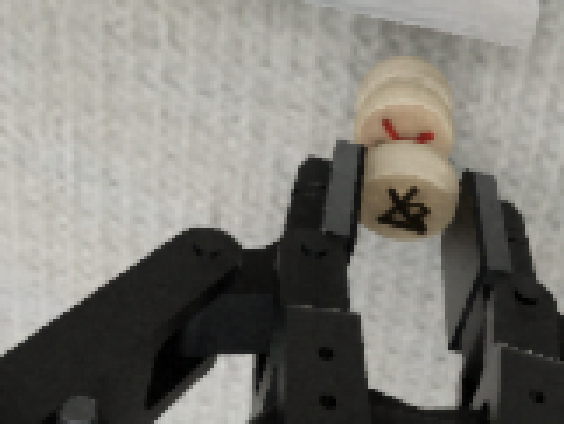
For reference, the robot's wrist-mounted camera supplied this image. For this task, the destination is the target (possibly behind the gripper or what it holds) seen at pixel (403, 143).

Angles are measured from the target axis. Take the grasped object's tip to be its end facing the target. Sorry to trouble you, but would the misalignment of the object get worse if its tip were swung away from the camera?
No

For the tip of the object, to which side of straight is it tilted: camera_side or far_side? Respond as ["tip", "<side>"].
["tip", "camera_side"]

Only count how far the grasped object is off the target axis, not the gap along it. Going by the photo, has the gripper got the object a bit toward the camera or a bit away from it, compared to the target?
A bit away from the camera, 3 mm.

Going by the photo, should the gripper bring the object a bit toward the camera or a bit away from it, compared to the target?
A bit toward the camera, 3 mm.
